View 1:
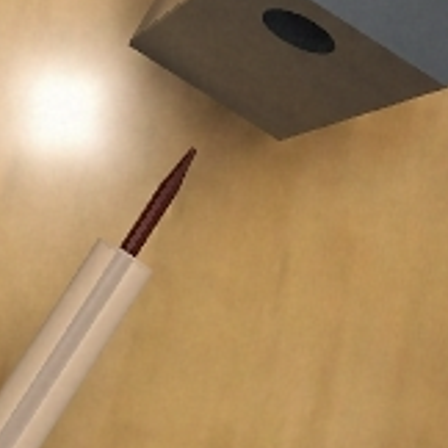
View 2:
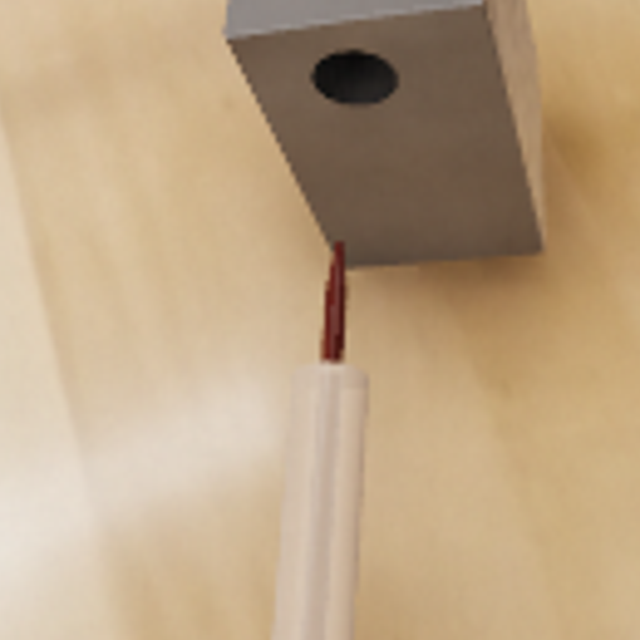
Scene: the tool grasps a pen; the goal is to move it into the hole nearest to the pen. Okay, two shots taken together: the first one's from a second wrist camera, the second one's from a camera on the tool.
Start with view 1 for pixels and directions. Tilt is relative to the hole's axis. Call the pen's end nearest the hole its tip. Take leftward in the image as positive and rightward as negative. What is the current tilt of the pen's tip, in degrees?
-2.5°

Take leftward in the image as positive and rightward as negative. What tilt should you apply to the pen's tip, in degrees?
2.5°

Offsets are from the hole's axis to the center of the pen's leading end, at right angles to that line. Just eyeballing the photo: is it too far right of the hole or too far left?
It's too far left.

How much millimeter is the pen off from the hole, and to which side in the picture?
3.8 mm to the left

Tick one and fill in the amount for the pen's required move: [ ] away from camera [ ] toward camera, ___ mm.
Toward camera, 5.4 mm

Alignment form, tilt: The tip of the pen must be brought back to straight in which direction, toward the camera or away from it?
The tip must be brought back 4.1° away from the camera.

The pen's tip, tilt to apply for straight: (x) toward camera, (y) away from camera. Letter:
y

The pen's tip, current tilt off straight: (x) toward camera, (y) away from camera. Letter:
x
